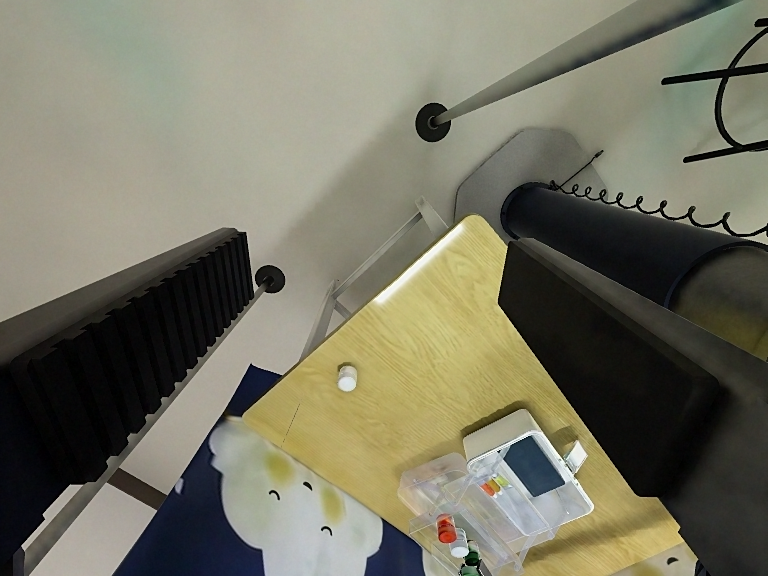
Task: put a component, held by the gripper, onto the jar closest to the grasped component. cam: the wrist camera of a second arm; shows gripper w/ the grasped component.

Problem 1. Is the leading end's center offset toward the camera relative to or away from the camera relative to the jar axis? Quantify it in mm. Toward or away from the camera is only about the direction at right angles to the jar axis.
Hard to tell from this view: probably between 8.0 mm toward and 5.0 mm away. A closer look or another angle would help.

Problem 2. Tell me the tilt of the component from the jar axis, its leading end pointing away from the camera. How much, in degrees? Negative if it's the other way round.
-10

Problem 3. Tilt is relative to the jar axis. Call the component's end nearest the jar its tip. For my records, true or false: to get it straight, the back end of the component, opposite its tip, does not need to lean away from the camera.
True

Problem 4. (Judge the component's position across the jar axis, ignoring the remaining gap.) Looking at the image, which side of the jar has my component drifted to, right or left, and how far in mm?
Left, 6.1 mm

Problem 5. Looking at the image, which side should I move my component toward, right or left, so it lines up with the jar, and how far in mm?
Right, 6.1 mm

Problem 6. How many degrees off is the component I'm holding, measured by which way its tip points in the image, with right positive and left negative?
8°

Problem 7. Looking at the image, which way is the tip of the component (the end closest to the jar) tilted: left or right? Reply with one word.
right

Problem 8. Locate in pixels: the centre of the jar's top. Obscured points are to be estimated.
(472, 562)

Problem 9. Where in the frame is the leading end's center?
(470, 569)

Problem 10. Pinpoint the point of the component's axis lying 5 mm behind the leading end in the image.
(471, 572)

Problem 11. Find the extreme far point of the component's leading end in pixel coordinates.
(471, 572)

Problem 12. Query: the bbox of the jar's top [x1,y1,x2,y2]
[465, 557, 480, 566]

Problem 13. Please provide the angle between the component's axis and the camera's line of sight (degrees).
73 degrees

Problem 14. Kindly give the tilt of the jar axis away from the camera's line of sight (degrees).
63 degrees

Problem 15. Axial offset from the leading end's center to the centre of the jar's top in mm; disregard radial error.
13.7 mm

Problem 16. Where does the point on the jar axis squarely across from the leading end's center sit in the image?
(474, 570)

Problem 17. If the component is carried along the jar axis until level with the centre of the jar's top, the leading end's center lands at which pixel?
(469, 561)
